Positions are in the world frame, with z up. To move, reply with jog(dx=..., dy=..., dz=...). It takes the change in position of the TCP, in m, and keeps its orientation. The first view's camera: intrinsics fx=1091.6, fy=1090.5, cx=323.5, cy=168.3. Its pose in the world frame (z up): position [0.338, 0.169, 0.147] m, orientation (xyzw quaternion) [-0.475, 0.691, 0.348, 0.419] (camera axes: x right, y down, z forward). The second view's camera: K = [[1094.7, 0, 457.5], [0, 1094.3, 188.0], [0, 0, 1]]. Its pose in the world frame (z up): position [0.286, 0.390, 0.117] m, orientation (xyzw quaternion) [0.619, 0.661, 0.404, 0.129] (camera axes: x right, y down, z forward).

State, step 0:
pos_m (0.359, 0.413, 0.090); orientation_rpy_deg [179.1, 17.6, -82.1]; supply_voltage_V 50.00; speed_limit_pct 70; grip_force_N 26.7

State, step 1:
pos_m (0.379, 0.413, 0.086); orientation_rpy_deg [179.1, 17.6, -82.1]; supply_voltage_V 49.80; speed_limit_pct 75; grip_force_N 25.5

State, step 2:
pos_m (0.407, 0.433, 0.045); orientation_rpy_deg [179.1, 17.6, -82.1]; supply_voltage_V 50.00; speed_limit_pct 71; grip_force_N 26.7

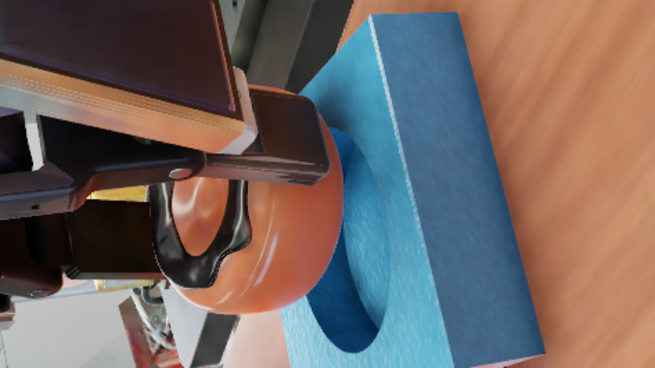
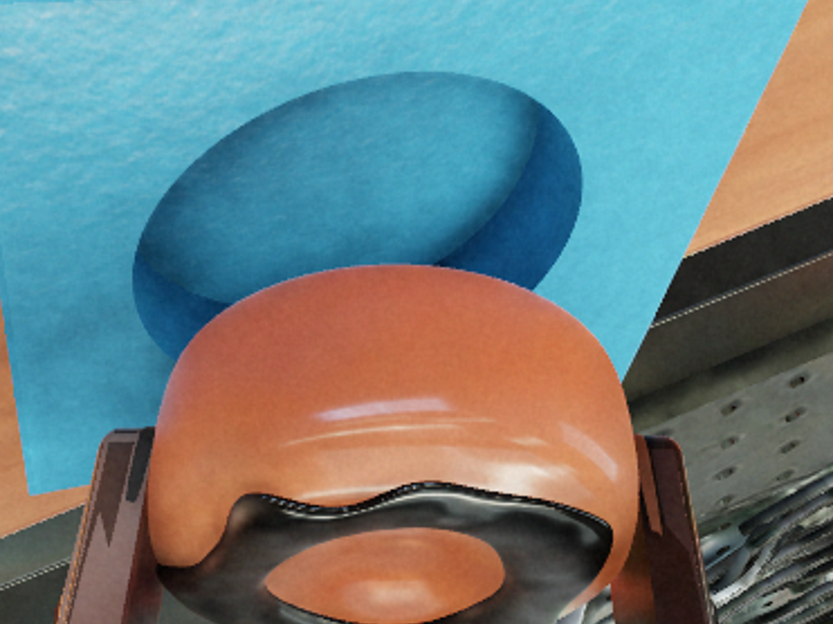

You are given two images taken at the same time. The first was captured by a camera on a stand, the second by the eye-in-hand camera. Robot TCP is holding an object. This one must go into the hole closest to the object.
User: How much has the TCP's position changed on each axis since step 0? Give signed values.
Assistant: (0.048, 0.020, -0.045)

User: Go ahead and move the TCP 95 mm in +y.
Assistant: jog(dx=0.000, dy=0.095, dz=0.000)

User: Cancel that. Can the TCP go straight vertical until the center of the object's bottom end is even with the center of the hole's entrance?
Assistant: jog(dx=0.000, dy=0.000, dz=-0.014)
